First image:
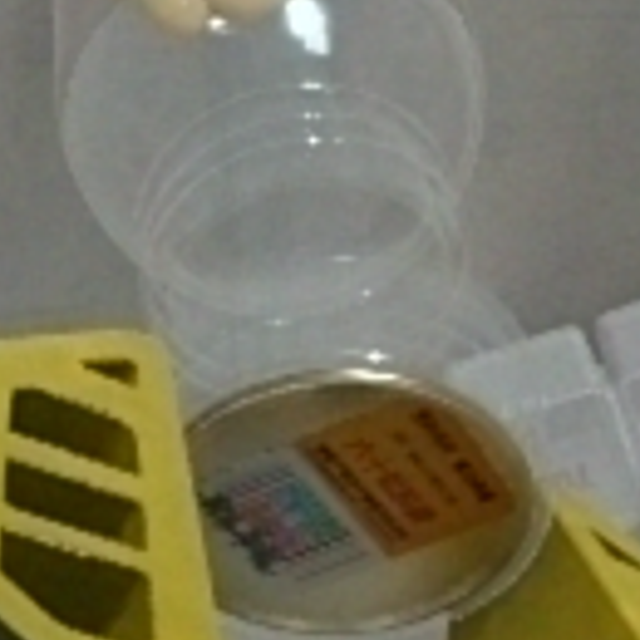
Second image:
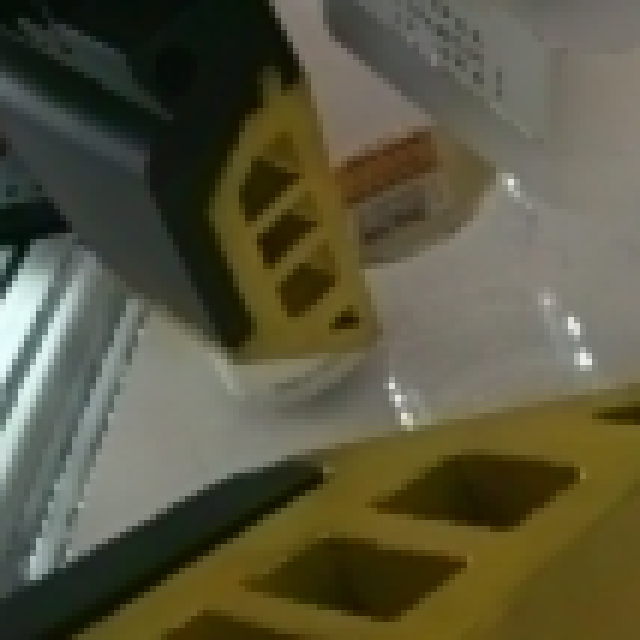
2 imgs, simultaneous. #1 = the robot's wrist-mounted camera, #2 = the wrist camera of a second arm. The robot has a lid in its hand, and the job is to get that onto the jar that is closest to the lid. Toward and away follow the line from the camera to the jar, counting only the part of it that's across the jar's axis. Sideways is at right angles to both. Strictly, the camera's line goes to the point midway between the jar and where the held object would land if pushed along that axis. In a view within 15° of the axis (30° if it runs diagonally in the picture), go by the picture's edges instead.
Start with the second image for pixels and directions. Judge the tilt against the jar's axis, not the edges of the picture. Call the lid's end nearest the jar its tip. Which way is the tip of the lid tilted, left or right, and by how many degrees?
Right, 3 degrees

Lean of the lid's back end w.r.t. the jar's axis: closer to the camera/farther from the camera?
closer

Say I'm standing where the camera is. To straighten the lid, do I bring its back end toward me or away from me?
Away
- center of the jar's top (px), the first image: (312, 300)
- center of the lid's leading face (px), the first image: (334, 397)
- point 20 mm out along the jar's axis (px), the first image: (340, 441)
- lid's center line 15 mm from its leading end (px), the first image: (340, 516)
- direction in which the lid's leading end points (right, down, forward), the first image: [-0.03, -0.64, 0.77]
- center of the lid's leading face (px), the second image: (433, 261)
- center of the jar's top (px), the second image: (474, 338)
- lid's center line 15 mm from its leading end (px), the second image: (399, 189)
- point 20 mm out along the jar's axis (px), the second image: (433, 239)
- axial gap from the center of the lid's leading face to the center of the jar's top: 15.8 mm
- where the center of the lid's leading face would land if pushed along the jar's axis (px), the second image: (466, 338)
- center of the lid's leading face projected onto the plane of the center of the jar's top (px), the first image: (312, 288)
